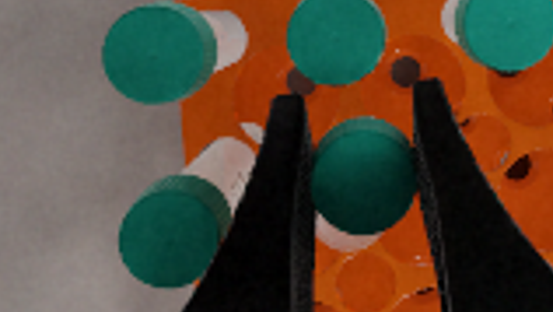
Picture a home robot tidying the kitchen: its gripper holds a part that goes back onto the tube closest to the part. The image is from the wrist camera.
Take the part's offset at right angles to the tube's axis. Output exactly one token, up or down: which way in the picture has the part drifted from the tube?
up
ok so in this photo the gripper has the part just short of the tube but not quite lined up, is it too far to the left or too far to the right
too far to the right
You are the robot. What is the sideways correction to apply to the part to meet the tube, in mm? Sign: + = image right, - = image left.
-3.1 mm
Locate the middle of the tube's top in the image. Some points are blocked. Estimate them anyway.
(349, 210)
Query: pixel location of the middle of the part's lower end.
(364, 169)
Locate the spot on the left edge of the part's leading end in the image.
(310, 170)
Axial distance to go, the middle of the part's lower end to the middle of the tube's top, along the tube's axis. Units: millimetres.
Hard to tell when looking along the axis: roughly 0 to 8 mm. A look from the side would help.
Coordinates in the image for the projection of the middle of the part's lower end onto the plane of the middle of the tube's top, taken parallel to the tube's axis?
(364, 167)
